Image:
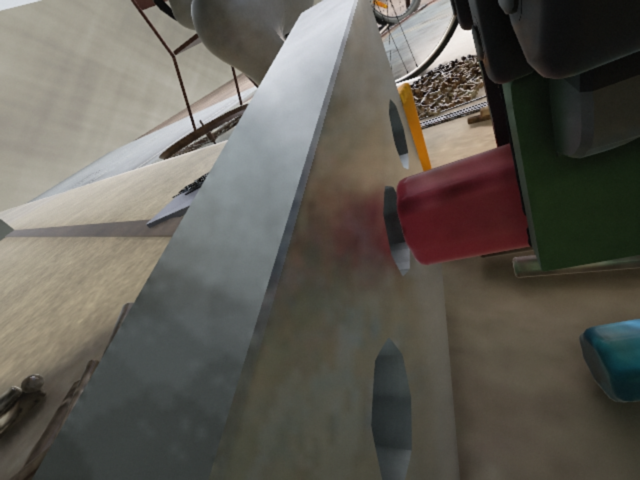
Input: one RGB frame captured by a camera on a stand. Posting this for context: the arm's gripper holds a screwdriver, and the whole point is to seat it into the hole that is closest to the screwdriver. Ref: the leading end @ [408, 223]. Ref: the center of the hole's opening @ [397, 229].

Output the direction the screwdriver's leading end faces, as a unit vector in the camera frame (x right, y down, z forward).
[-0.85, 0.23, 0.47]

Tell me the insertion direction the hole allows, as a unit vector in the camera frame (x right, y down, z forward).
[-0.88, 0.16, 0.45]

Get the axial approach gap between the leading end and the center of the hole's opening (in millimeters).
3.1

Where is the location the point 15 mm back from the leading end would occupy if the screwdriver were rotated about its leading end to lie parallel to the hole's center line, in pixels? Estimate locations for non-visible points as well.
[470, 211]

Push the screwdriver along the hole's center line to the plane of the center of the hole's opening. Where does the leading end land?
[396, 225]

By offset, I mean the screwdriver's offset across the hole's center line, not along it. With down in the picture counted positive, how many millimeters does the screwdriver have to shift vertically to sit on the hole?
1.2 mm

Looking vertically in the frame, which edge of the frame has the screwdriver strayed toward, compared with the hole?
The top edge

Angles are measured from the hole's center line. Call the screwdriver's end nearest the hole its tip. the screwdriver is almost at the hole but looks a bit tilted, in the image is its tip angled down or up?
its tip is angled down.

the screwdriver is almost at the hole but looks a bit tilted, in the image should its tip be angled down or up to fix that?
its tip should be angled up.

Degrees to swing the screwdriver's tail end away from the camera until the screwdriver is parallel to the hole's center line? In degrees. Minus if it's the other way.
1

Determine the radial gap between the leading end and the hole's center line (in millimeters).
1.6
